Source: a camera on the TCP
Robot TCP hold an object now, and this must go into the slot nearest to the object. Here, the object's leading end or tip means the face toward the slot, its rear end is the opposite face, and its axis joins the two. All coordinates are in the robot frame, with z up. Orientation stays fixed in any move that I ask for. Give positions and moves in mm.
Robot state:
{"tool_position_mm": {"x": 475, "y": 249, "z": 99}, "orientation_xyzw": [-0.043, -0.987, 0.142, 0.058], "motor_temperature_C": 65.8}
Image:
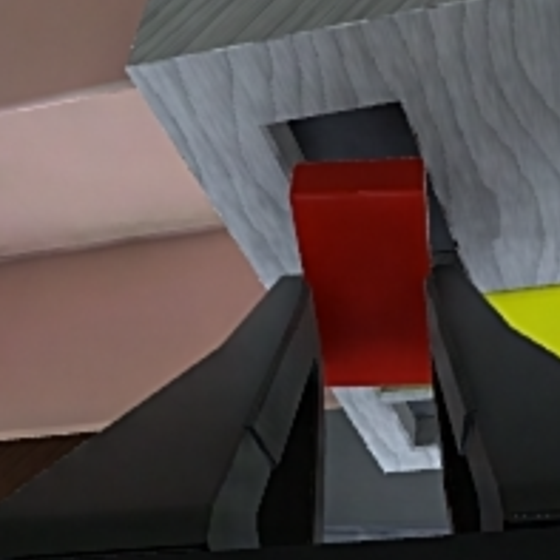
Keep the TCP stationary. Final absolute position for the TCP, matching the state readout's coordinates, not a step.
{"x": 475, "y": 249, "z": 99}

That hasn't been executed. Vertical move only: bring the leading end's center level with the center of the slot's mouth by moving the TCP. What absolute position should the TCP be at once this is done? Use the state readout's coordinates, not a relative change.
{"x": 475, "y": 249, "z": 88}
